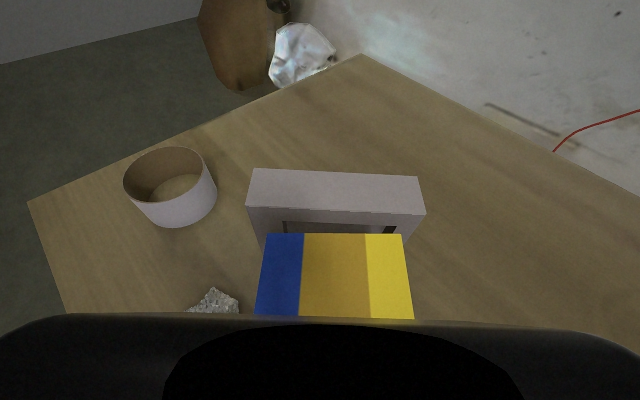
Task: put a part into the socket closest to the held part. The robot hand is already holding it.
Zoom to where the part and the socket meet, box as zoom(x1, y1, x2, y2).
zoom(210, 80, 440, 310)
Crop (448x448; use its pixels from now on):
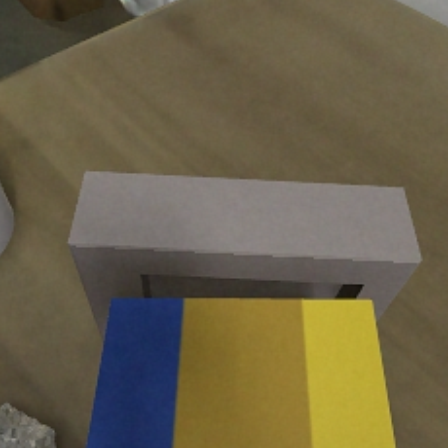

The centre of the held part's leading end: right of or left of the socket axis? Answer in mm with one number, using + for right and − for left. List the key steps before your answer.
Leading end at (240, 332), socket at (245, 312)
Gap along the axis ≈ 18.3 mm
Pushed straight in, it lands at (240, 288)
Its miss has a component of 5.3 px left
Scale that way ≈ 2.46 px/mm
Offset = 5.3 / 2.46 = 2.2 mm
Final answer: -2.2

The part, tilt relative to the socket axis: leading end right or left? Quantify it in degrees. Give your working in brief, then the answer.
Leading end at (240, 332)
30 mm back along its center line: (239, 416)
If it were straight, that would be at (240, 416)
The difference has a component of 0.8 px left
At about 3.0 px/mm, that's 0.8 / 3.0 = 0.3 mm
Its rear end leans asin(0.3 / 30) = 1° that way, so its leading end points right
Final answer: Right, 1 degree

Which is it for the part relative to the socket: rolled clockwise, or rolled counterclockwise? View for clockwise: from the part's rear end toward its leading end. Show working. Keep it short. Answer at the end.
Across its leading end, its midline runs from (128, 330) to (355, 333)
Matched to the socket, that would run from (126, 326) to (353, 337)
So it's rolled about 6° counterclockwise
Final answer: Counterclockwise

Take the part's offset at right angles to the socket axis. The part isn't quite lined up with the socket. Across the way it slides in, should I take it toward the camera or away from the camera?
away

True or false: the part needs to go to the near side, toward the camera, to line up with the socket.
False

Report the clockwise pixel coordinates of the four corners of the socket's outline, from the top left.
(140, 273), (364, 284), (329, 343), (149, 334)

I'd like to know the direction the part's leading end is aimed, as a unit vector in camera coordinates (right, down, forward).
[0.04, -0.83, 0.56]

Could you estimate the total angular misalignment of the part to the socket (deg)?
2 degrees

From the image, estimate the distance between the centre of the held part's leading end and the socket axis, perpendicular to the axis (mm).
21.3 mm
